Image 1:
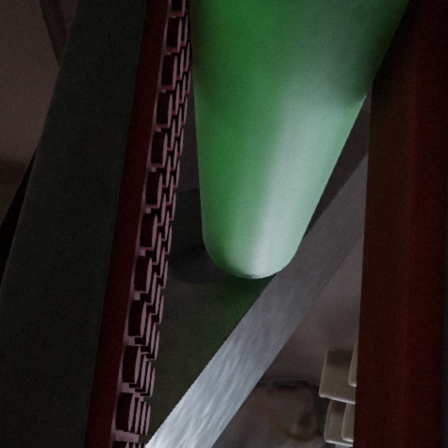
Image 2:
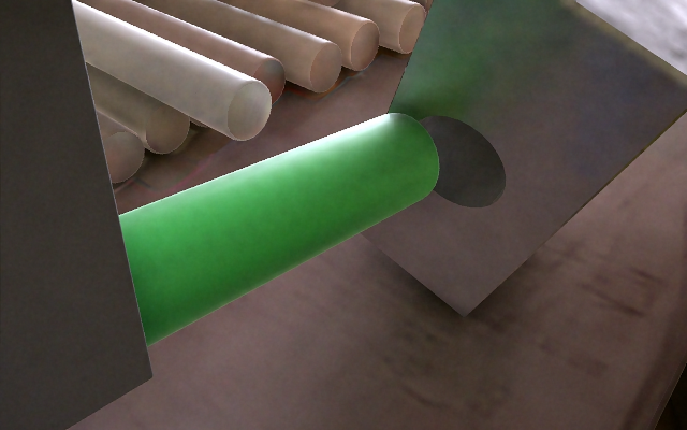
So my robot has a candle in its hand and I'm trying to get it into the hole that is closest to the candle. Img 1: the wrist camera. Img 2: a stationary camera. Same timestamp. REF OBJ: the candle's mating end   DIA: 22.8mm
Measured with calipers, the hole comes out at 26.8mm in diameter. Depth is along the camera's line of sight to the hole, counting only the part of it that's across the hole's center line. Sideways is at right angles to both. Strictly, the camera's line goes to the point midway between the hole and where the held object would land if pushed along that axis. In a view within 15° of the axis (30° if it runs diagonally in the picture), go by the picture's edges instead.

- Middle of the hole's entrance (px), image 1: (199, 233)
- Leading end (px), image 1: (251, 232)
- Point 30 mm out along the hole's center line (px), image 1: (188, 153)
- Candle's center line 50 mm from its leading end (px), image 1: (266, 150)
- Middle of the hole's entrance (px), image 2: (454, 163)
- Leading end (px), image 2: (404, 156)
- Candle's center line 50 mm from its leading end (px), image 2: (240, 231)
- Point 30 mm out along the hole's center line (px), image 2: (382, 244)
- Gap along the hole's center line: 3 mm
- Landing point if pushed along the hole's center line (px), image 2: (411, 149)
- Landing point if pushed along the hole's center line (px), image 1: (251, 239)
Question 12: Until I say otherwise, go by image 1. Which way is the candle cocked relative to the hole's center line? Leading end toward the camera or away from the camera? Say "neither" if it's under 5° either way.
Away
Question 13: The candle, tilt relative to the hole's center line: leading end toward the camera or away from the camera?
Away
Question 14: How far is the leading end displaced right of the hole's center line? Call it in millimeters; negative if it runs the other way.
12
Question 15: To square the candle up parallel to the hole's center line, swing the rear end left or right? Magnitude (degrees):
Left, 2°
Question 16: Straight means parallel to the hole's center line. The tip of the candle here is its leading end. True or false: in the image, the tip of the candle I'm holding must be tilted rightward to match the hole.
True
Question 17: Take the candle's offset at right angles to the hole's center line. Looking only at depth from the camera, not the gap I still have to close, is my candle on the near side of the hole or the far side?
It's on the near side.
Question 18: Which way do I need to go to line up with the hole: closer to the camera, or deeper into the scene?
Deeper into the scene.
